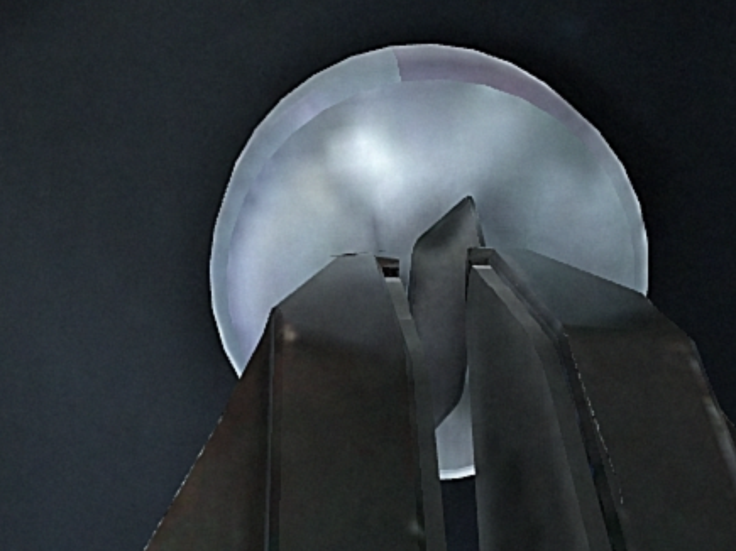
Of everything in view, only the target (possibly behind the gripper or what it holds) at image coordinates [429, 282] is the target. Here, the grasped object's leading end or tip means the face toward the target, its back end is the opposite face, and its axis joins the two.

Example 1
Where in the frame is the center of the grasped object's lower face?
[440, 315]
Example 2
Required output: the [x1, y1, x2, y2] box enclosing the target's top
[215, 67, 646, 481]
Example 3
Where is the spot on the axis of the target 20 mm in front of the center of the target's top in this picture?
[451, 360]
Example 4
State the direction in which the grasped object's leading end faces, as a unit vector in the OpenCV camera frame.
[0.01, 0.06, 1.00]
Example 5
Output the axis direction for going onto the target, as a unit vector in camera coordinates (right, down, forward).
[0.03, -0.25, 0.97]
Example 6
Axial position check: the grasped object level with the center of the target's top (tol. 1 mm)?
No
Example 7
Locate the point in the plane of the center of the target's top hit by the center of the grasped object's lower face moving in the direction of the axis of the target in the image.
[432, 288]
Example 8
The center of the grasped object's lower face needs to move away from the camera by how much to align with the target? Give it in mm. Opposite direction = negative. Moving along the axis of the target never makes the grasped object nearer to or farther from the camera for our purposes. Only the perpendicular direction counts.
-1
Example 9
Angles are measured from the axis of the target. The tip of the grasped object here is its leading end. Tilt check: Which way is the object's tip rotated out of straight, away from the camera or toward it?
The tip is rotated 17.0° away from the camera.
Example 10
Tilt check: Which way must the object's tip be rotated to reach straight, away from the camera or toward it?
The tip must be rotated 17.0° toward the camera.
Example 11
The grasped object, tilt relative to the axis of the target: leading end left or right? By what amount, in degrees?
Left, 6.0 degrees
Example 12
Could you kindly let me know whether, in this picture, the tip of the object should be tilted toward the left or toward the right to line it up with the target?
The tip should be tilted toward the right.
